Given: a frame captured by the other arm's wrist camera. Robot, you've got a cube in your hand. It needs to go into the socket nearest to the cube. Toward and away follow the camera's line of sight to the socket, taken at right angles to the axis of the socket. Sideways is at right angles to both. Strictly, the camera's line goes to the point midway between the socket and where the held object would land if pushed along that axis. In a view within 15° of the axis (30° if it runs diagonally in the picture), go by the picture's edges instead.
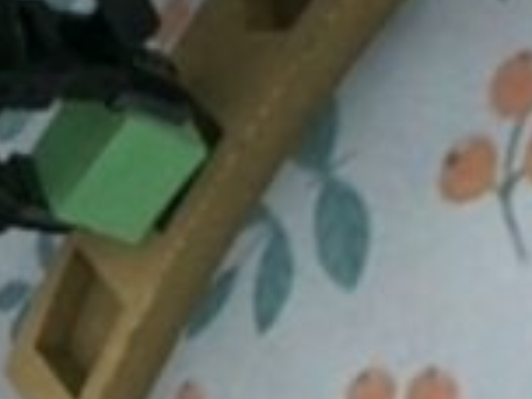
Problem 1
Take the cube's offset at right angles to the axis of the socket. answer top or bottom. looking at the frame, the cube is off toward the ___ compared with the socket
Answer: bottom
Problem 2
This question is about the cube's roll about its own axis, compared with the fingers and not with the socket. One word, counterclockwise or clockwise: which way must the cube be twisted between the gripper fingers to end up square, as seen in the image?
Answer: clockwise
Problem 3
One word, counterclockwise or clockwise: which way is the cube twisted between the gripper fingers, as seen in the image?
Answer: counterclockwise
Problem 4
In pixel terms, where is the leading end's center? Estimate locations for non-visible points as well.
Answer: (154, 165)
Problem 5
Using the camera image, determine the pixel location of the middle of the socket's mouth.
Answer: (166, 154)
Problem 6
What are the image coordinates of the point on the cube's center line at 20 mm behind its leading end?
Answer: (114, 148)
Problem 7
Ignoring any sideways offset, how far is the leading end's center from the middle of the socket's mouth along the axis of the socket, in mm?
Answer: 4.7 mm
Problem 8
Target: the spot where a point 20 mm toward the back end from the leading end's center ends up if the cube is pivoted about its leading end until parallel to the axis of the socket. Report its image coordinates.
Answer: (112, 156)
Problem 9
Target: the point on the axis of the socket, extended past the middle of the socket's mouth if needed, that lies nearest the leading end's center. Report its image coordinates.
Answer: (157, 152)
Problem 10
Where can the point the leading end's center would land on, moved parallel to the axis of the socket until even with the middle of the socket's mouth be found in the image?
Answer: (163, 167)
